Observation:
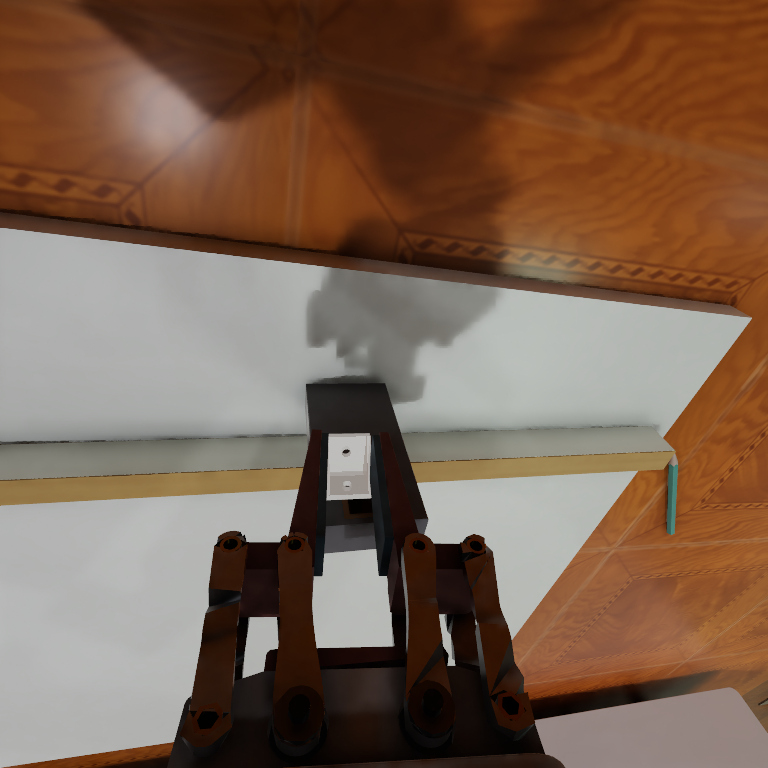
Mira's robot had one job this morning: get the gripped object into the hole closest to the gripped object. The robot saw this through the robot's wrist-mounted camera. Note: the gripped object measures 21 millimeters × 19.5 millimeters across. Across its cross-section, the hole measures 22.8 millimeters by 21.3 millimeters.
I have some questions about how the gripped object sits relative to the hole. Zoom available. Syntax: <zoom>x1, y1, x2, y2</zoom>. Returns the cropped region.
<zoom>240, 440, 430, 630</zoom>
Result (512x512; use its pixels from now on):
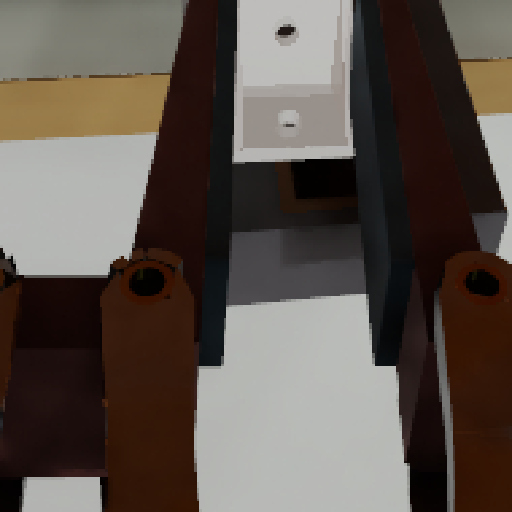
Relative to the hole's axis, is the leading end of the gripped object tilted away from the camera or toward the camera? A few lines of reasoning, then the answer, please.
If it were straight, the gripped object would be seen about 41° from end-on
It's seen about 52° from end-on
Its rear end leans 52 - 41 = 11° away from the camera, so its leading end points toward the camera
Answer: toward
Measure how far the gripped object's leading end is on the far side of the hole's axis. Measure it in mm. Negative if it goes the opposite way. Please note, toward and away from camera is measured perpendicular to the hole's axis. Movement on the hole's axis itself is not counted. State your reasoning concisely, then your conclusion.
Leading end at (286, 122), hole at (351, 146)
Gap along the axis ≈ 7.7 mm
Pushed straight in, it lands at (282, 151)
Its miss has a component of 15.1 px toward the camera
Scale that way ≈ 4.46 px/mm
Offset = 15.1 / 4.46 = 3.4 mm
Answer: -3.4
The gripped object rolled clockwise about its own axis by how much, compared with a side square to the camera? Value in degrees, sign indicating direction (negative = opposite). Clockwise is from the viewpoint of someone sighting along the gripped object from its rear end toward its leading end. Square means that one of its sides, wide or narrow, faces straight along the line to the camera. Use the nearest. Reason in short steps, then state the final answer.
Across its leading end, its midline runs from (225, 124) to (346, 119)
Square to the camera, that would run from (225, 117) to (347, 126)
So it's rolled about 10° counterclockwise
Answer: -10
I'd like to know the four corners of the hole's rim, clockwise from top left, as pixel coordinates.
(281, 104), (402, 97), (426, 190), (295, 199)
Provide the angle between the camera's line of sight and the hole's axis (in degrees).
41 degrees
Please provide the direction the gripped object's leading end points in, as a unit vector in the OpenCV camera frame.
[-0.11, 0.90, 0.42]
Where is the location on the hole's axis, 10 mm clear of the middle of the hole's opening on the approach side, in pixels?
(358, 107)
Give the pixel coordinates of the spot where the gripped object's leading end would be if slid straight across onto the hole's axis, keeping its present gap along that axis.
(356, 116)
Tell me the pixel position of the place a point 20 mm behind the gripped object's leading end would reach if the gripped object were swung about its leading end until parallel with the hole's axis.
(296, 39)
